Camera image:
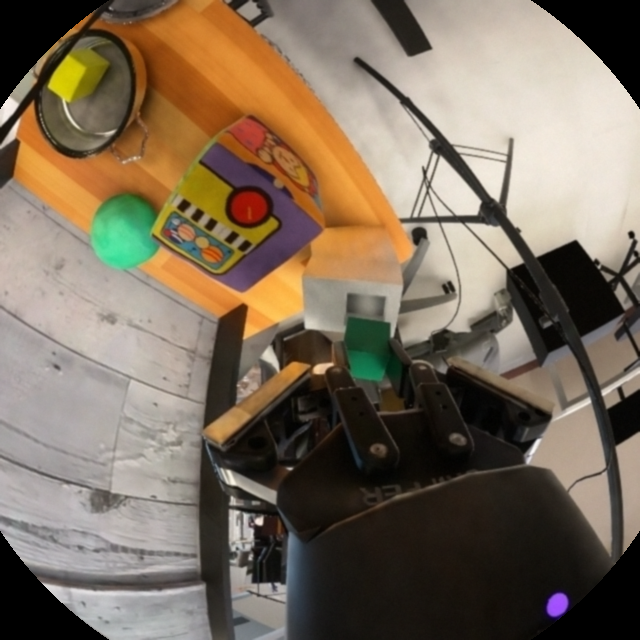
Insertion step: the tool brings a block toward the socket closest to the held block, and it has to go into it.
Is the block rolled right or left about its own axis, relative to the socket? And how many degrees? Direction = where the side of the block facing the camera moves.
3 degrees right
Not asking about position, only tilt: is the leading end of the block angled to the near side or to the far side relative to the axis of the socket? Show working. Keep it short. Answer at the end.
If it were straight, the block would be seen about 41° from end-on
It's seen about 47° from end-on
Its rear end leans 47 - 41 = 6° to the far side, so its leading end points to the near side
=> near side
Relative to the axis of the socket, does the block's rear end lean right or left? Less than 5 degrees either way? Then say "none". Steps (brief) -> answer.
Leading end at [366, 333]
20 mm back along its center line: [364, 355]
If it were straight, that would be at [365, 353]
The difference has a component of 0.5 px left
At about 1.51 px/mm, that's 0.5 / 1.51 = 0.3 mm
Its rear end leans asin(0.3 / 20) = 1° that way, so its leading end points right
=> none
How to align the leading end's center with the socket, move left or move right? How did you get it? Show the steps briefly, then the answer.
Leading end at [366, 333], socket at [365, 311]
Gap along the axis ≈ 13.9 mm
Pushed straight in, it lands at [367, 321]
Its miss has a component of 3.1 px right
Scale that way ≈ 1.34 px/mm
Offset = 3.1 / 1.34 = 2.3 mm
=> left
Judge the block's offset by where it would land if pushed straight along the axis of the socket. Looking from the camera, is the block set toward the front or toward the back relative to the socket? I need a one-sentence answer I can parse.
It is set toward the back.
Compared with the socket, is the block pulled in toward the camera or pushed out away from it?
Pushed out
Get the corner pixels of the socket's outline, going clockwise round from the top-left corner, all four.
[345, 292], [388, 296], [383, 329], [343, 325]
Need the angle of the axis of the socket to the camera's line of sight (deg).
36
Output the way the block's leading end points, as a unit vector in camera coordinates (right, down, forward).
[0.19, -0.69, 0.69]
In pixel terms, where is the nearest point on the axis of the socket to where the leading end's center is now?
[364, 323]
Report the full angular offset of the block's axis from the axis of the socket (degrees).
7
